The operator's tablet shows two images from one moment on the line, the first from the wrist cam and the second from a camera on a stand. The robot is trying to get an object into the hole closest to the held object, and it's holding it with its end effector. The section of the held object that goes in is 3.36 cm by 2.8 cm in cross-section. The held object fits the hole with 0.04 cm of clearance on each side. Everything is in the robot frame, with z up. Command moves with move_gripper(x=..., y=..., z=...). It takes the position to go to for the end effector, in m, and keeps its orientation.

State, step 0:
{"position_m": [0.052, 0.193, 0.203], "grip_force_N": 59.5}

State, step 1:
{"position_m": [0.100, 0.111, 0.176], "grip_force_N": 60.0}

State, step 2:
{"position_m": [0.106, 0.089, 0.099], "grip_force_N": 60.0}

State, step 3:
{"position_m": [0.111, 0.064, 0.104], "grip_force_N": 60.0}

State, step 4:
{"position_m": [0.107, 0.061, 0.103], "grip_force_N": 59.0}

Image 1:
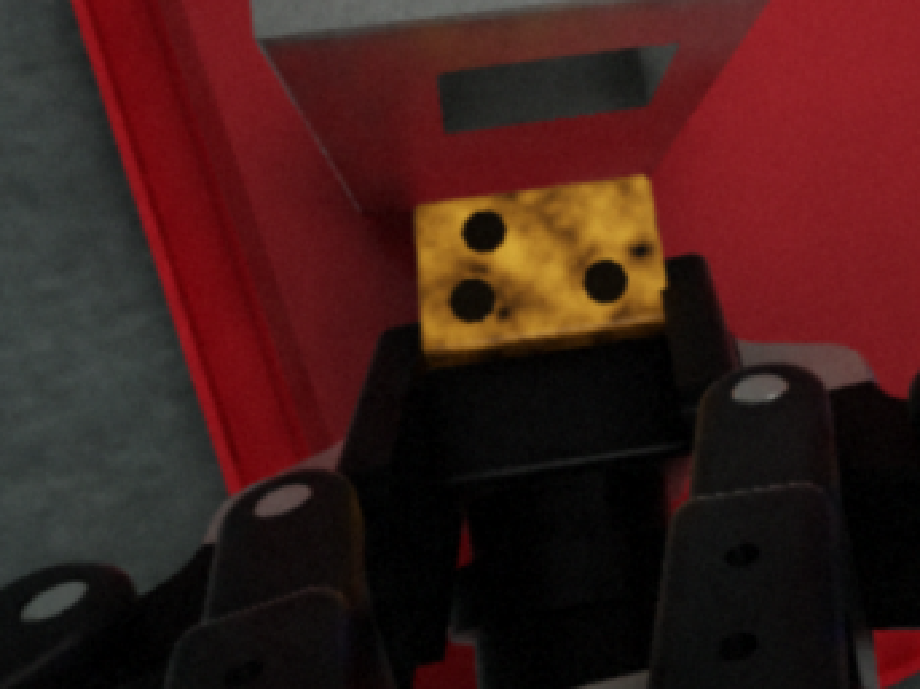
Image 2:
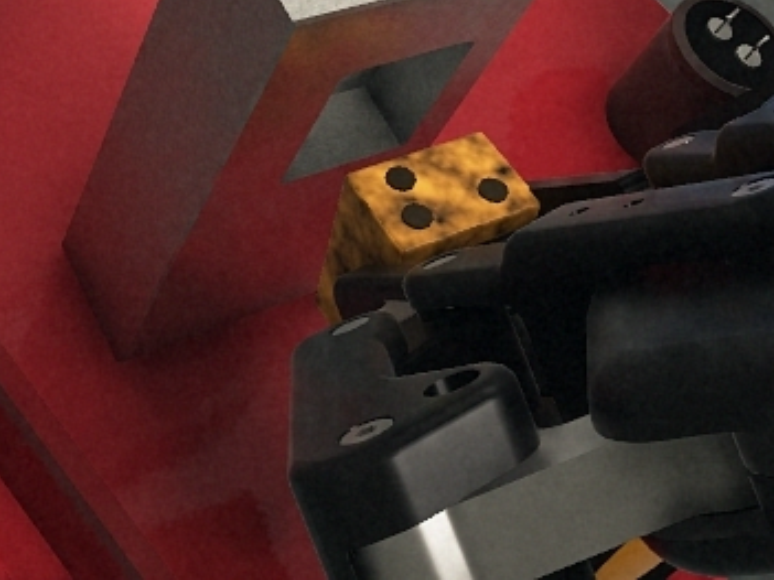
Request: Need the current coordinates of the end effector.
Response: [0.107, 0.061, 0.103]
